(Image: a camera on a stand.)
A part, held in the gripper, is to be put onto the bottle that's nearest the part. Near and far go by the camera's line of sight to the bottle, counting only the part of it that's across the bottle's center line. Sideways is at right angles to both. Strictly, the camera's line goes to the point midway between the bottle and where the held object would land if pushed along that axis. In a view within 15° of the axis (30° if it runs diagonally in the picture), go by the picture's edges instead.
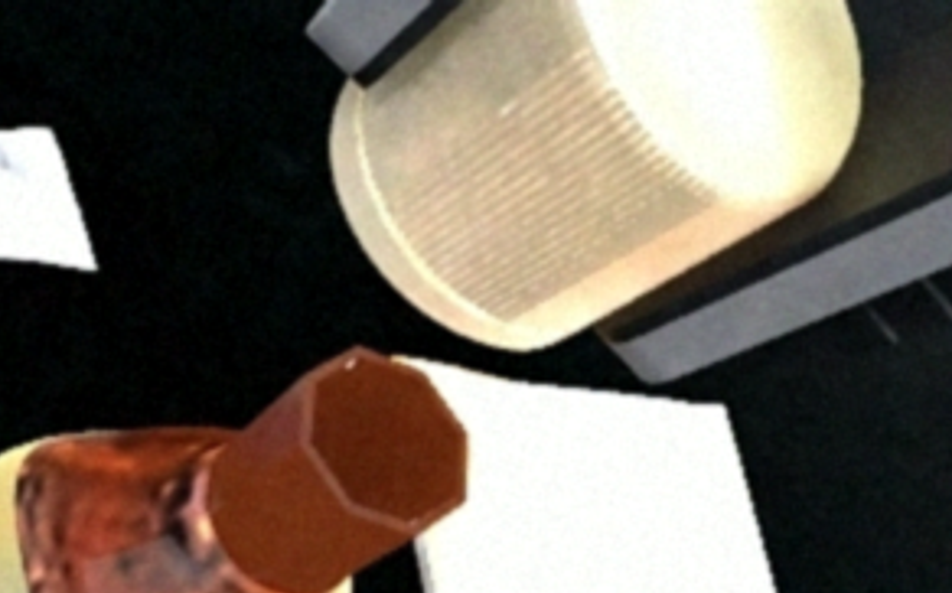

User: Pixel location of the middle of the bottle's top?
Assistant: (387, 439)
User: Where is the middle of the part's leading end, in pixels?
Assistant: (465, 194)
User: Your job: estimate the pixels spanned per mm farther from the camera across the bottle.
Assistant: 6.3
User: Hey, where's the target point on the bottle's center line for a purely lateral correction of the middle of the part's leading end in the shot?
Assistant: (599, 288)
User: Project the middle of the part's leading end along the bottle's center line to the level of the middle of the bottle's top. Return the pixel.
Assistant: (277, 367)
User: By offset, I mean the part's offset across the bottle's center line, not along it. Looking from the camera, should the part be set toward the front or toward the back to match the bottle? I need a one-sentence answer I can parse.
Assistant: It should be set toward the back.
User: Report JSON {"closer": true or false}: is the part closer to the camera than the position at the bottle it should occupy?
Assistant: {"closer": true}
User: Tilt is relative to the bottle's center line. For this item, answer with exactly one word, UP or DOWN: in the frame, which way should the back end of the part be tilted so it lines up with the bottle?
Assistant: UP
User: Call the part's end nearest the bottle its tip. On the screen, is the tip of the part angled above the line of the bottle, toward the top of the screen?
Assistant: Yes
